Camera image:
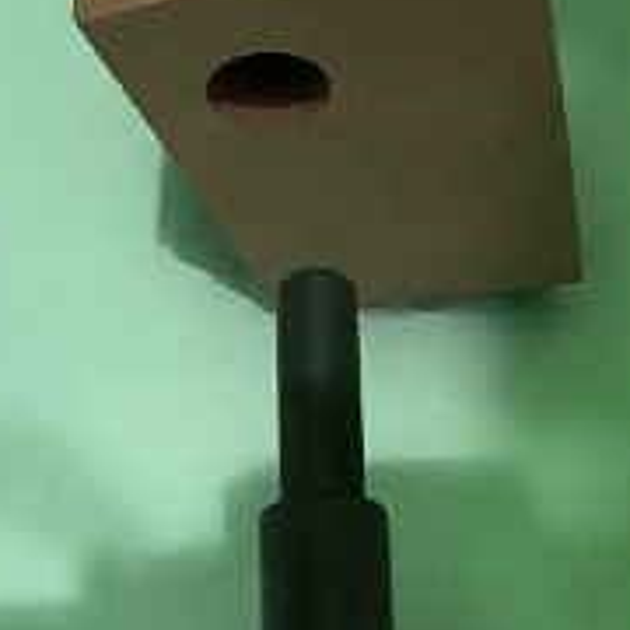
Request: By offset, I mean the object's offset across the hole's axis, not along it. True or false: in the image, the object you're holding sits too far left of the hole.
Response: False
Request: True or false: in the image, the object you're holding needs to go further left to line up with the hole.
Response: True
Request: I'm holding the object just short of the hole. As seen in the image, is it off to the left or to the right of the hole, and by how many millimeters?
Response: To the right, 4 mm
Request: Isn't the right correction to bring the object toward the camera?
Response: Yes
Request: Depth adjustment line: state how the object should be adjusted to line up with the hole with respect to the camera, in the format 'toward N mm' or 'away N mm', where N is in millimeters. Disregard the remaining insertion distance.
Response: toward 2 mm
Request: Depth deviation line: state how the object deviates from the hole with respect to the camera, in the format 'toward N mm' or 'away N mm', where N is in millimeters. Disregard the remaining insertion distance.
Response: away 2 mm
